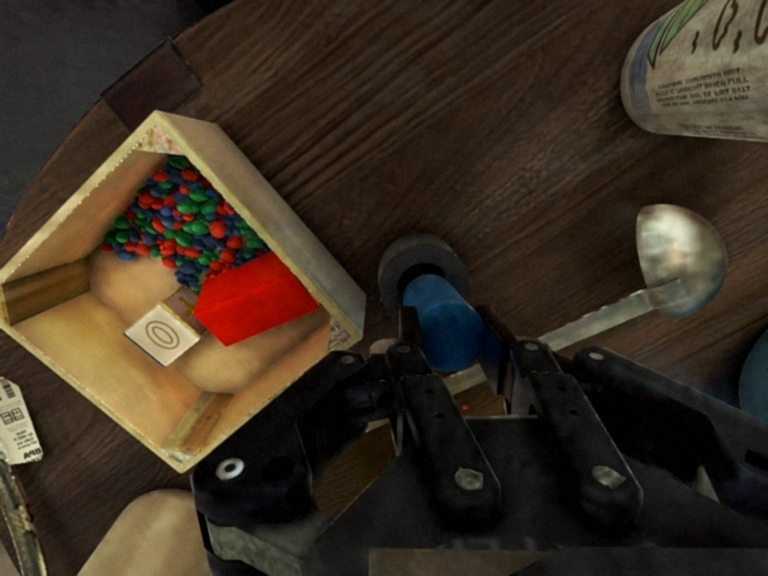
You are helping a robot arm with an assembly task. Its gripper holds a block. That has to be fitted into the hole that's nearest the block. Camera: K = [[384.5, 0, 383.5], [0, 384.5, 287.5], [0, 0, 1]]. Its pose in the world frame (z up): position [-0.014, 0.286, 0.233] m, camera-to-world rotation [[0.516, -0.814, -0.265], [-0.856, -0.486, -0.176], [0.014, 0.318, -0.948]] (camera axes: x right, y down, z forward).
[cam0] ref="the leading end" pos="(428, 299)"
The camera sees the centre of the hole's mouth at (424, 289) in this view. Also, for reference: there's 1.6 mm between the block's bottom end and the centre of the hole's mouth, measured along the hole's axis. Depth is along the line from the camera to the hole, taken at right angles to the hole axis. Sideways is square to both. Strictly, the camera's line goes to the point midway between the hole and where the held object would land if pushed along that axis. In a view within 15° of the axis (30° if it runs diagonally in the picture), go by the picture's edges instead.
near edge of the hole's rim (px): (415, 264)
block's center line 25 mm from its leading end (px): (436, 312)
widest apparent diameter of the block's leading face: 53 px
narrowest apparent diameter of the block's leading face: 50 px
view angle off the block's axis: 17 deg
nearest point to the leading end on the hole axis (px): (424, 290)
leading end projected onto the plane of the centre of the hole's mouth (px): (428, 298)
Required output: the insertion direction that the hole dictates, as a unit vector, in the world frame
[0.00, 0.00, -1.00]
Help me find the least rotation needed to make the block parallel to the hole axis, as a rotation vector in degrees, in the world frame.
[2, -5, 0]
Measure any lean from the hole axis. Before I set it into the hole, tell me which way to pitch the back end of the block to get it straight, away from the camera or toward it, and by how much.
Away from the camera by 5°
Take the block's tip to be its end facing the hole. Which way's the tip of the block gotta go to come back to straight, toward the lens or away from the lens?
Toward
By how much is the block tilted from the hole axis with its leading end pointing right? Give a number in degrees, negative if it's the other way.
-3
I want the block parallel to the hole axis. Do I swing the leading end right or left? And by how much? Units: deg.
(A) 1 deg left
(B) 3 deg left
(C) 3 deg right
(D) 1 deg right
C
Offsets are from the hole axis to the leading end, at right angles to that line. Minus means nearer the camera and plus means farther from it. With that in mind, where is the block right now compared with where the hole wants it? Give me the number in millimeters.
+6.1 mm
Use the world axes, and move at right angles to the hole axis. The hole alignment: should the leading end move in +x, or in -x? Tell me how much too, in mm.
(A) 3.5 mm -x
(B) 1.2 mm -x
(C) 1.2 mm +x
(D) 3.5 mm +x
D
